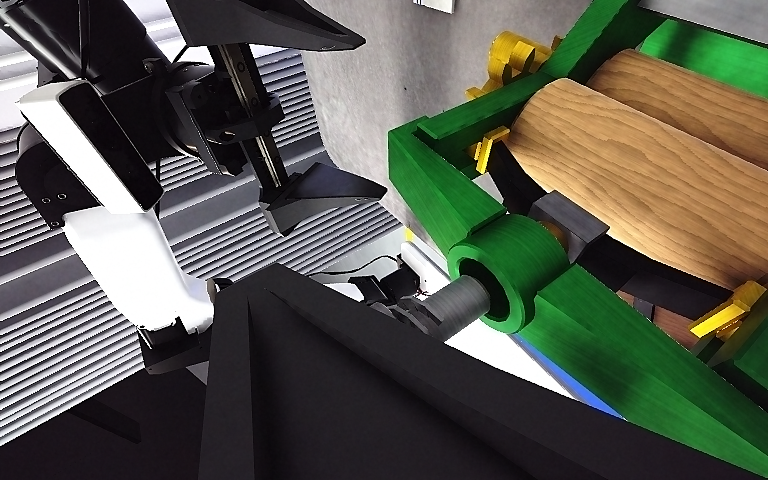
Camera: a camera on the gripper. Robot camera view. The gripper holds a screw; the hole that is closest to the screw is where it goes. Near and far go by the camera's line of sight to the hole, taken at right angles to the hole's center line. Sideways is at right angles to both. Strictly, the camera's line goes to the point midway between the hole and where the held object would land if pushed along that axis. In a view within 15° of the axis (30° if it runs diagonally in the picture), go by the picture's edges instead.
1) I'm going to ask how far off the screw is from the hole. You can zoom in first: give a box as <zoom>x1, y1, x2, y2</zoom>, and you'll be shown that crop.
<zoom>390, 200, 540, 350</zoom>
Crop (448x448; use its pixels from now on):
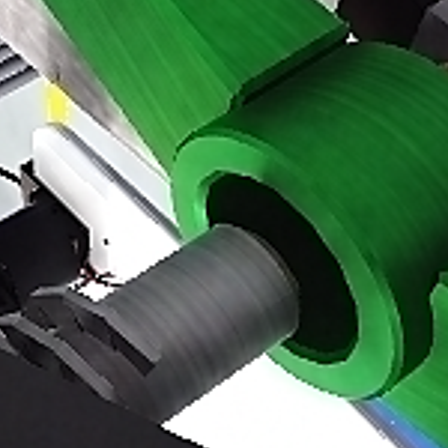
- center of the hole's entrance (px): [270, 267]
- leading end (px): [263, 271]
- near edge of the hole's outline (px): [316, 235]
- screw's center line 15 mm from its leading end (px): [137, 356]
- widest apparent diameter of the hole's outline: 215 px
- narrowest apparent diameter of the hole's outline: 101 px
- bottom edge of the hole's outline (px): [337, 357]
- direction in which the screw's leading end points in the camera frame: [0.83, -0.45, 0.32]
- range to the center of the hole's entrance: 10.4 cm
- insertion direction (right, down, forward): [0.82, -0.45, 0.34]
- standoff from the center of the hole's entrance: 2.5 mm
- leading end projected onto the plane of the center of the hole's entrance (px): [282, 258]
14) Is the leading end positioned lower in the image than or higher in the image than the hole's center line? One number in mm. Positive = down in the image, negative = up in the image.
-0.1
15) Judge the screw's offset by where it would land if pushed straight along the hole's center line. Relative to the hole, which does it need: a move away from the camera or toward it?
away
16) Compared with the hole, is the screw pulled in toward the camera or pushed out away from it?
Pulled in
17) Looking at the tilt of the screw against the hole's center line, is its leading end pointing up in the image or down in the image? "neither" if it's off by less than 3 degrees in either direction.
neither
